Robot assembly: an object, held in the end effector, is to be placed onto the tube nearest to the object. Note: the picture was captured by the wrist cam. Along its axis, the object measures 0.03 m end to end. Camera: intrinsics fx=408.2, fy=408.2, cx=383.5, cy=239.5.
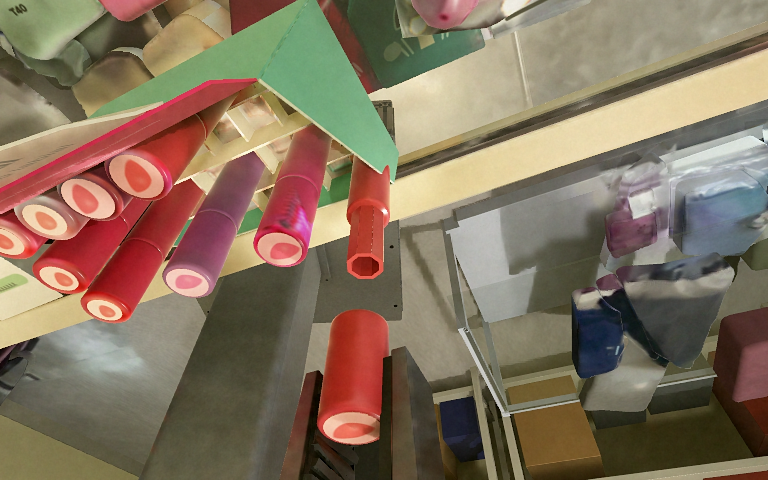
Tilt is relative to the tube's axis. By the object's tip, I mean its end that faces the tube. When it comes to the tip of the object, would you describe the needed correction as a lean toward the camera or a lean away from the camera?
Toward
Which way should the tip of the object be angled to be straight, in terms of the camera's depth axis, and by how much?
Toward the camera, 4.2°
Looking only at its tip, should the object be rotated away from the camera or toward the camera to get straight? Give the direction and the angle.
Toward the camera, 4.2°
